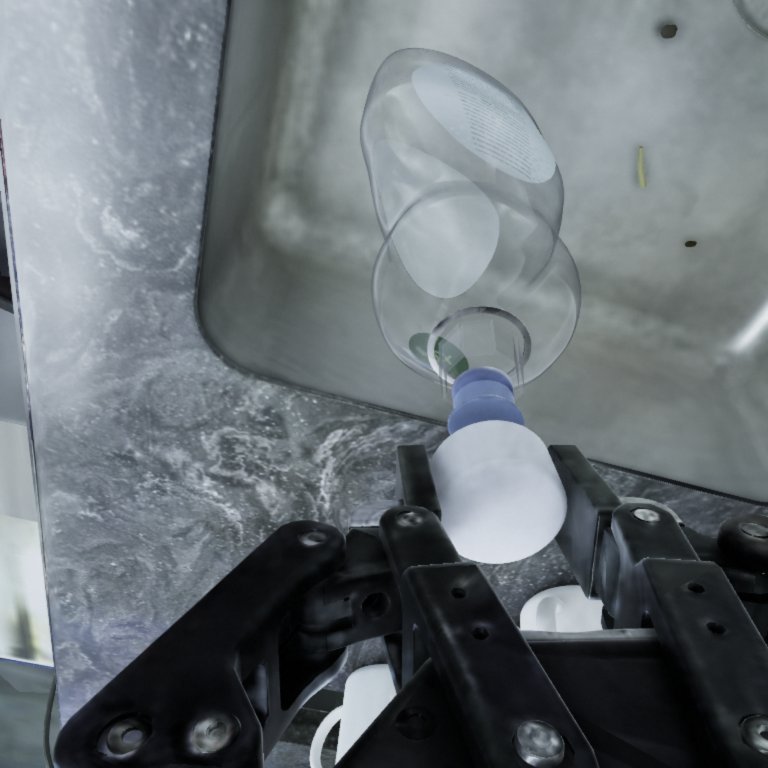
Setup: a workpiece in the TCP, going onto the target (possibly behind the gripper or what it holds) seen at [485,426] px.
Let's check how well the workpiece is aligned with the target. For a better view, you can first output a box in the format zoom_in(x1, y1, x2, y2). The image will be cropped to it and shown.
zoom_in(330, 360, 570, 600)
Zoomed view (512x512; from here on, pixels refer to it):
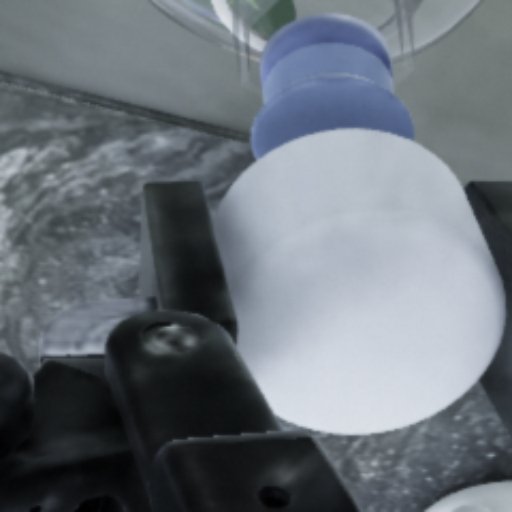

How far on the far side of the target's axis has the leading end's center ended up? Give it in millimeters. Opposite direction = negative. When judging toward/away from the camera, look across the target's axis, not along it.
4.0

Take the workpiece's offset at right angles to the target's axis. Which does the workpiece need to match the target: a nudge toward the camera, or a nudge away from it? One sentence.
It needs a nudge toward the camera.

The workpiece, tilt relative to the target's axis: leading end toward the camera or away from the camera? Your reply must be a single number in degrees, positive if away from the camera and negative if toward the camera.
13

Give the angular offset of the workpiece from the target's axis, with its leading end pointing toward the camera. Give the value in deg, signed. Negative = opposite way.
-13

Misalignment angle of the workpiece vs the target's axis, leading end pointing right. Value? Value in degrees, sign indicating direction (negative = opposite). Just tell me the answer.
-7

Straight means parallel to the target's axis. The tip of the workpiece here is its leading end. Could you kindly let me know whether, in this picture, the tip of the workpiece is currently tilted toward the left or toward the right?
The tip is tilted toward the left.
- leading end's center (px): [339, 240]
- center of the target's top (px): [332, 141]
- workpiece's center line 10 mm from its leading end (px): [355, 290]
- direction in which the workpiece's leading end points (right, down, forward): [-0.03, -0.46, 0.89]
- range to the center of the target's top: 17.6 cm
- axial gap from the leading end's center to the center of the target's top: 12.9 mm
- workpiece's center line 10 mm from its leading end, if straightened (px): [345, 305]
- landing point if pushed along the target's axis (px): [332, 163]
